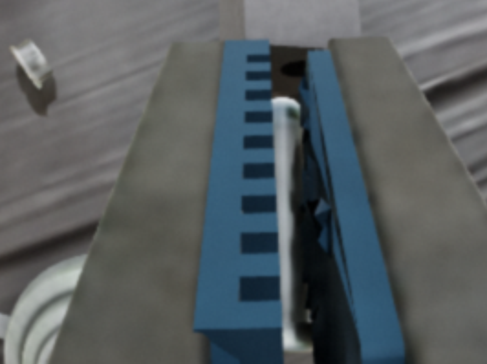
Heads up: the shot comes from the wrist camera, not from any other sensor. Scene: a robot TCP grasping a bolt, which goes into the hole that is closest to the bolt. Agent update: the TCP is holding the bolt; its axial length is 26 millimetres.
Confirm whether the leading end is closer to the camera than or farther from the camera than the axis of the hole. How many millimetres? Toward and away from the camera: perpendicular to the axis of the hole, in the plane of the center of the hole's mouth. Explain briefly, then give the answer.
Leading end at (280, 102), hole at (301, 69)
Gap along the axis ≈ 5.7 mm
Pushed straight in, it lands at (278, 53)
Its miss has a component of 16.7 px closer to the camera
Scale that way ≈ 3.54 px/mm
Offset = 16.7 / 3.54 = 4.7 mm
Answer: closer, 4.7 mm
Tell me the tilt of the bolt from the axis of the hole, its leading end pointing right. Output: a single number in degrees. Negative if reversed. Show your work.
Leading end at (280, 102)
20 mm back along its center line: (286, 291)
If it were straight, that would be at (290, 291)
The difference has a component of 3.6 px left
At about 10.18 px/mm, that's 3.6 / 10.18 = 0.4 mm
Its tail end leans asin(0.4 / 20) = 1° that way, so its leading end points right
Answer: 1
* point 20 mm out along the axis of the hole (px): (311, 242)
